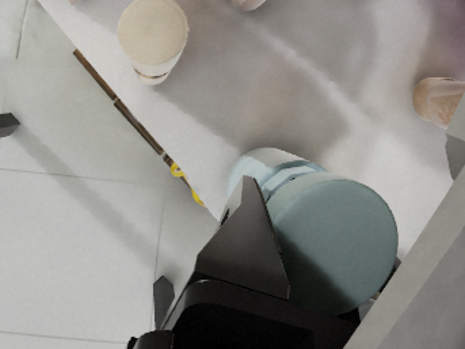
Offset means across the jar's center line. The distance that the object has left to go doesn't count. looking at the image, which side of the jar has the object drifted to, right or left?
left
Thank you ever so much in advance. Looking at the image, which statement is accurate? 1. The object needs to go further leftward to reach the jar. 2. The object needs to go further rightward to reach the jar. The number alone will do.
2
